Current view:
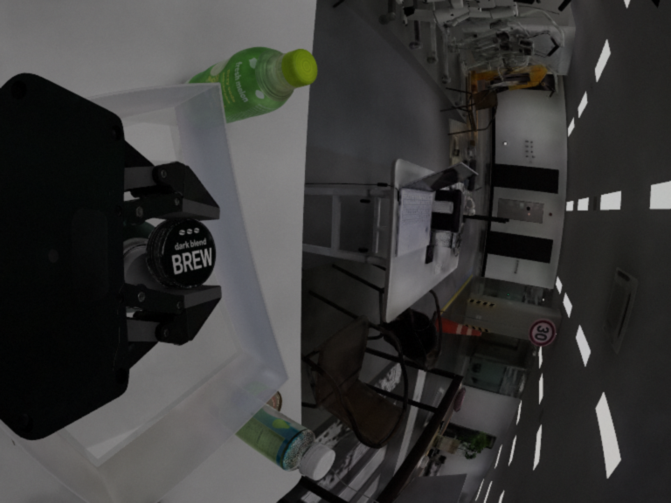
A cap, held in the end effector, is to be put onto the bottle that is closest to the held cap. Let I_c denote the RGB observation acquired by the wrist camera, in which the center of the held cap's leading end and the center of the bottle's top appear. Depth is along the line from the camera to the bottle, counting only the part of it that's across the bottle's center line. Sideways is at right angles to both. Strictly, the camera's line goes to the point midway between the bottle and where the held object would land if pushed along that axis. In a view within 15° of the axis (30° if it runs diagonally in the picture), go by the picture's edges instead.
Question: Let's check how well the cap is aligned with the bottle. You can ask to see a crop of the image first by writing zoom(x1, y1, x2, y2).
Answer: zoom(110, 170, 290, 350)
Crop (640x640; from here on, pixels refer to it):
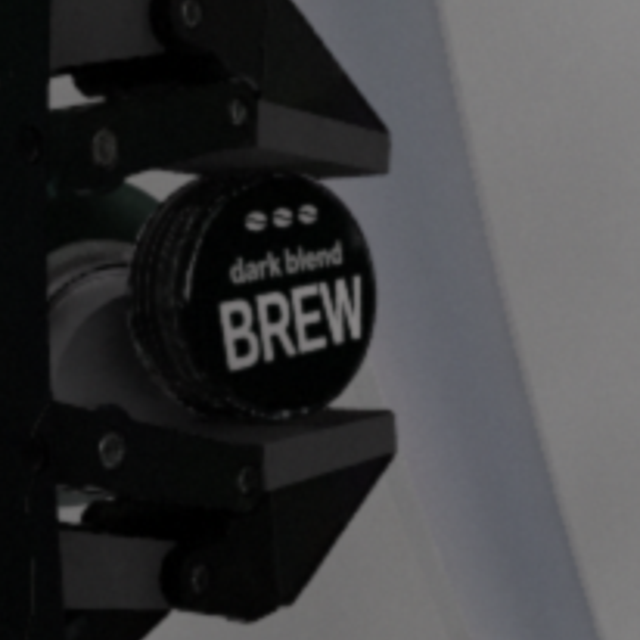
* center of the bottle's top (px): x=148, y=393
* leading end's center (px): x=225, y=296
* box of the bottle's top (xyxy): [55, 290, 236, 492]
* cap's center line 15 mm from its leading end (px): x=276, y=295
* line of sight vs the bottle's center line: 25°
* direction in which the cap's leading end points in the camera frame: [-0.89, 0.02, 0.46]
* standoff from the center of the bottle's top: 7.6 mm
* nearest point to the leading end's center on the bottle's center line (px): x=165, y=404
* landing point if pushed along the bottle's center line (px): x=206, y=289
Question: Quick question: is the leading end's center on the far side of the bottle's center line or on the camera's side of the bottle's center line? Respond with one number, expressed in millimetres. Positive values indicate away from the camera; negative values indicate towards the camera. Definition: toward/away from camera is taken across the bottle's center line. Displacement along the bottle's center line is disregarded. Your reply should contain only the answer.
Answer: 2.2
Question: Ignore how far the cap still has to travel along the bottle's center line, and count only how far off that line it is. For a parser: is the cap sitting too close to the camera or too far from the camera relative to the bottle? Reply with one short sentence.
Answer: It is too far from the camera.
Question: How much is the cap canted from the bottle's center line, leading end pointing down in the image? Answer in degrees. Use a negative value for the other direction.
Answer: 11
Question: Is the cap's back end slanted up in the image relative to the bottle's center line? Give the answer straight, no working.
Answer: yes
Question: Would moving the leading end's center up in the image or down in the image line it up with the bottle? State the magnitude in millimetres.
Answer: down, 19.5 mm
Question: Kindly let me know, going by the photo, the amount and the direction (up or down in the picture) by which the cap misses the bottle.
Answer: Up, 19.5 mm
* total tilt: 11°
